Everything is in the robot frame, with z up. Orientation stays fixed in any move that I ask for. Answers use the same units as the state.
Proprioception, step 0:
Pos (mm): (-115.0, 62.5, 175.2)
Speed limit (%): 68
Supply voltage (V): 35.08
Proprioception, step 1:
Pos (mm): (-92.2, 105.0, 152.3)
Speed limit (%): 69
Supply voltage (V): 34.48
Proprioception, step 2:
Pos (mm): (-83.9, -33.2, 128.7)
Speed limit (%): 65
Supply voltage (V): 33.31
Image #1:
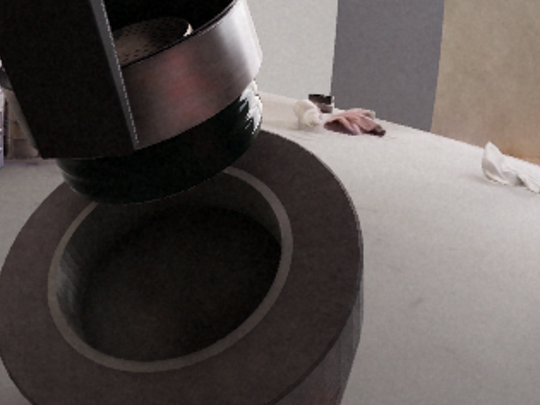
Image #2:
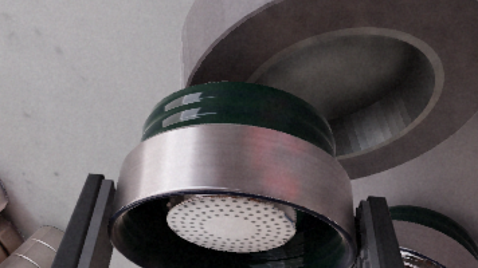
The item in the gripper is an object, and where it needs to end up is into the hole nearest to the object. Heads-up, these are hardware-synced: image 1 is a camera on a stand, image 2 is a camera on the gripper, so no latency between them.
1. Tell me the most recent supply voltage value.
33.31 V
